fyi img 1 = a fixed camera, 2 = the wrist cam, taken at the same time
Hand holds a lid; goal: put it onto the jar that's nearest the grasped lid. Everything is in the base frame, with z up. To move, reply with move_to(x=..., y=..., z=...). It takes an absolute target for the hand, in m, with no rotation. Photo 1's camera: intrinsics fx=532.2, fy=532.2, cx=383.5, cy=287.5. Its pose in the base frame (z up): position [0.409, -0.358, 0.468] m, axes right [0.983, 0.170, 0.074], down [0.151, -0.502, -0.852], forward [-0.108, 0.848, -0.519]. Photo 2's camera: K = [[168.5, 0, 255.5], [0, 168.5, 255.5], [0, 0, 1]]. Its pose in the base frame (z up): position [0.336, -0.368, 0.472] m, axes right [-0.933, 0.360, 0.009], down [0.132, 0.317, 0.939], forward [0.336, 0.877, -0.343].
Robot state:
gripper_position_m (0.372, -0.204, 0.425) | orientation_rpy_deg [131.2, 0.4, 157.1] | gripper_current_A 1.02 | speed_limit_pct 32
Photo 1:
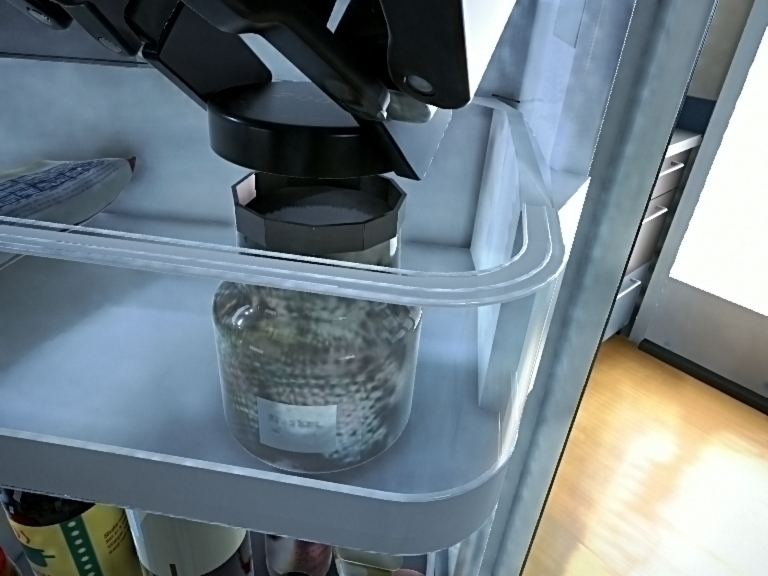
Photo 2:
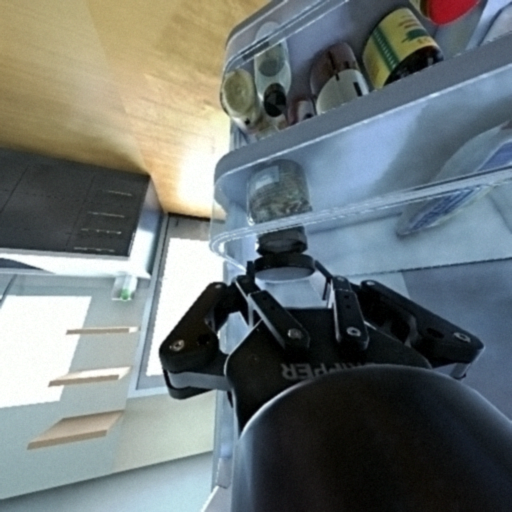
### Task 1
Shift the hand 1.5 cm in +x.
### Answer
move_to(x=0.387, y=-0.204, z=0.425)
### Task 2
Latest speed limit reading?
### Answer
32%
